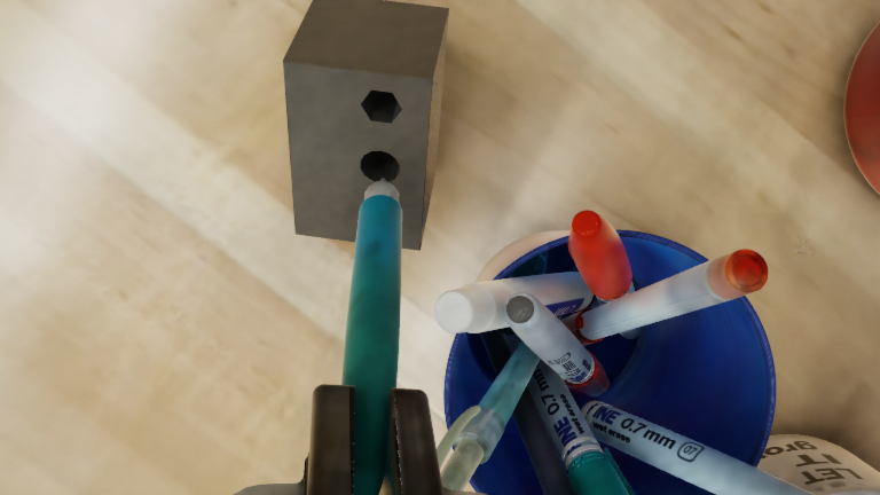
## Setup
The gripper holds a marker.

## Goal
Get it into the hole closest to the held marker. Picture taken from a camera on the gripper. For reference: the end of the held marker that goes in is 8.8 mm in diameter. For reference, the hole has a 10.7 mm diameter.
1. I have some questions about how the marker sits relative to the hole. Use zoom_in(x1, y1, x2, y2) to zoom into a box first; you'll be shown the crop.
zoom_in(320, 140, 460, 280)
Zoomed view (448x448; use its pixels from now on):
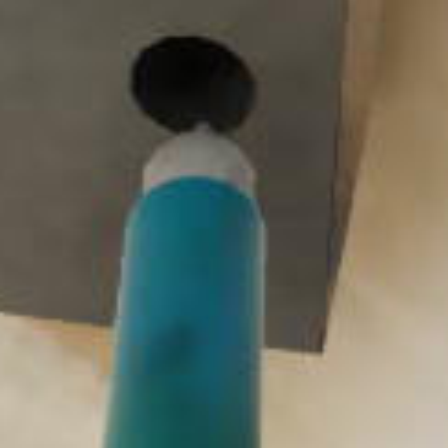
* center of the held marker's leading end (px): (203, 127)
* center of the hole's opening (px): (193, 87)
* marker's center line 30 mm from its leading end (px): (188, 353)
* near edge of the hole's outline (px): (206, 37)
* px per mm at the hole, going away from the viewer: 9.5
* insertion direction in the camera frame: [0.12, -0.68, 0.72]
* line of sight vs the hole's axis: 39 degrees
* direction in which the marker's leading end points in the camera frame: [-0.02, -0.61, 0.79]
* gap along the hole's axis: 5.2 mm
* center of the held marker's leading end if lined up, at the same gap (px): (182, 126)
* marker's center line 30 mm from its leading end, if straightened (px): (134, 383)
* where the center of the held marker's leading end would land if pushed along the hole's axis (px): (213, 88)

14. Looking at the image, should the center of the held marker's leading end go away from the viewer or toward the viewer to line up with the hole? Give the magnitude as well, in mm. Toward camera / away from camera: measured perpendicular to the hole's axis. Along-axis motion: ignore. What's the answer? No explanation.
away, 0.5 mm

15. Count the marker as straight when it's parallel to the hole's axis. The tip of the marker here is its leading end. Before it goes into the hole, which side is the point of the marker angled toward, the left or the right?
It's angled toward the left.

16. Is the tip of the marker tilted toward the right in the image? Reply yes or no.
no

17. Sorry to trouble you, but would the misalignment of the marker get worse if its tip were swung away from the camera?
Yes

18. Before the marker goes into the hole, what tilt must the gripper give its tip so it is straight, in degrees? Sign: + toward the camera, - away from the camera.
+7°
